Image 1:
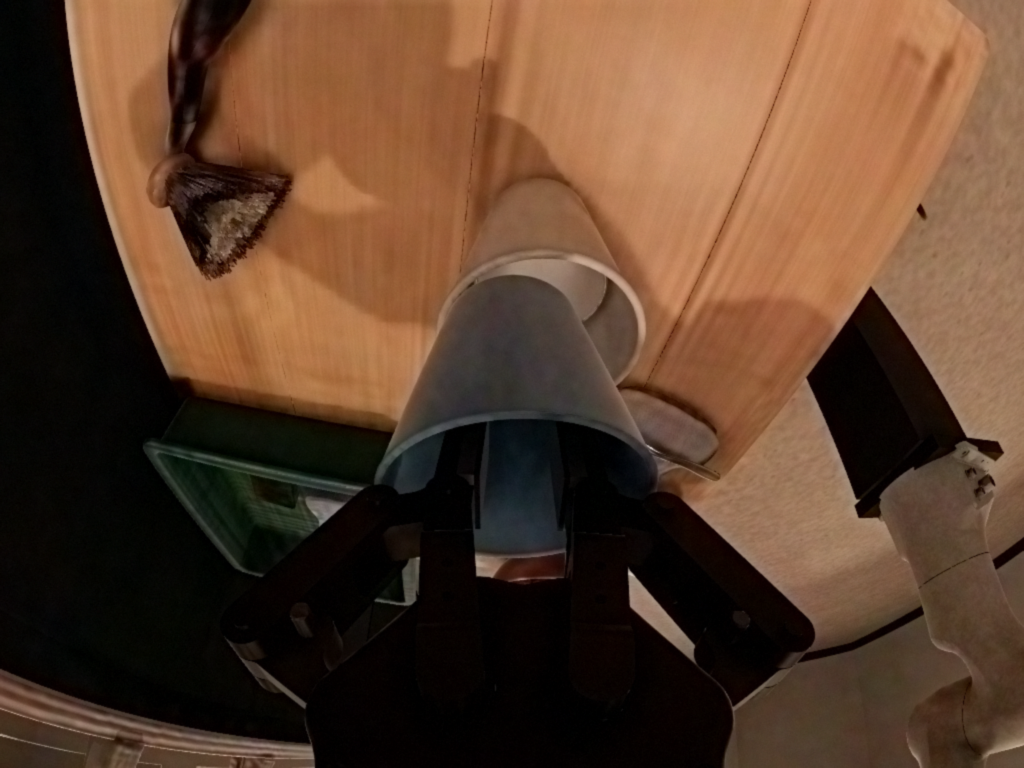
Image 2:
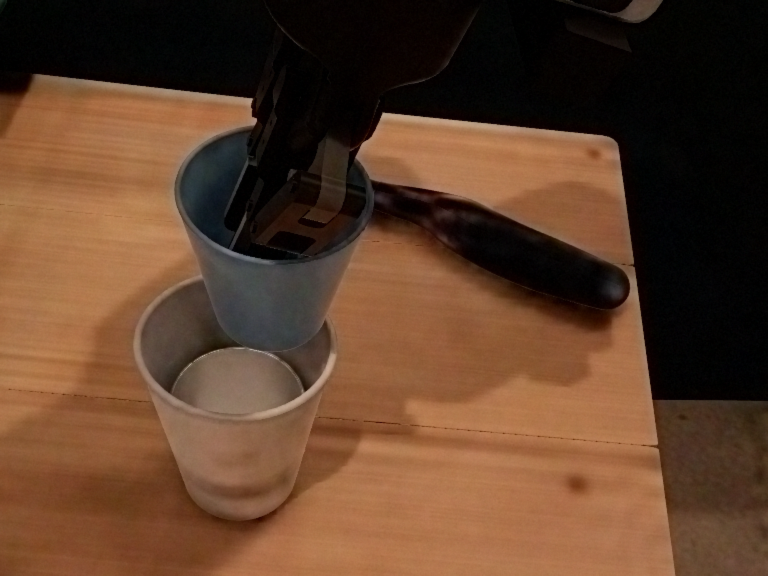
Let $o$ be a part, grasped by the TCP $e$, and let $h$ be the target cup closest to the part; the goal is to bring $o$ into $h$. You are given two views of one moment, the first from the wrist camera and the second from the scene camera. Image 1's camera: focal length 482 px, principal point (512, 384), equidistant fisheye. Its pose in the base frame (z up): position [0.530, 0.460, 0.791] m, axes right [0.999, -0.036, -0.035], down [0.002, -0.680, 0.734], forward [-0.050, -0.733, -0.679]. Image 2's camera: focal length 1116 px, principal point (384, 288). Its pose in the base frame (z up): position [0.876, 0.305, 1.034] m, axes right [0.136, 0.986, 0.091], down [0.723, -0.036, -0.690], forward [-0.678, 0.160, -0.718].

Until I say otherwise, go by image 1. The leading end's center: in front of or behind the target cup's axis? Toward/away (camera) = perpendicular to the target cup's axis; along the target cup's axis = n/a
In front
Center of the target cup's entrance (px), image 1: (540, 344)
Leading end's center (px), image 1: (511, 325)
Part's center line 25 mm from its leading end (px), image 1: (512, 369)
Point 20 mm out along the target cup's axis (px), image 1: (541, 378)
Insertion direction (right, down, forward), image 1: [0.04, -0.73, 0.68]
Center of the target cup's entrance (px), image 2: (236, 340)
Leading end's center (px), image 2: (270, 310)
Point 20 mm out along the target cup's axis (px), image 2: (236, 311)
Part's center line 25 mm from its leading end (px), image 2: (272, 276)
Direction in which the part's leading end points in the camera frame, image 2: [-0.10, 0.65, 0.75]
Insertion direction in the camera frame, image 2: [-0.09, 0.69, 0.72]
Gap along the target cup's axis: 6.5 mm
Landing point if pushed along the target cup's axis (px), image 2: (270, 320)
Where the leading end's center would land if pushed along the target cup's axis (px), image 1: (512, 315)
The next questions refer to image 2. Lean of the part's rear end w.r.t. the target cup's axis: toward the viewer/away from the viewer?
Toward
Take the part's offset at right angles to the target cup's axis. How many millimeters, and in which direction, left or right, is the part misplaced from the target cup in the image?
15.8 mm, right
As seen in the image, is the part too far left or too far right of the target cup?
Too far right
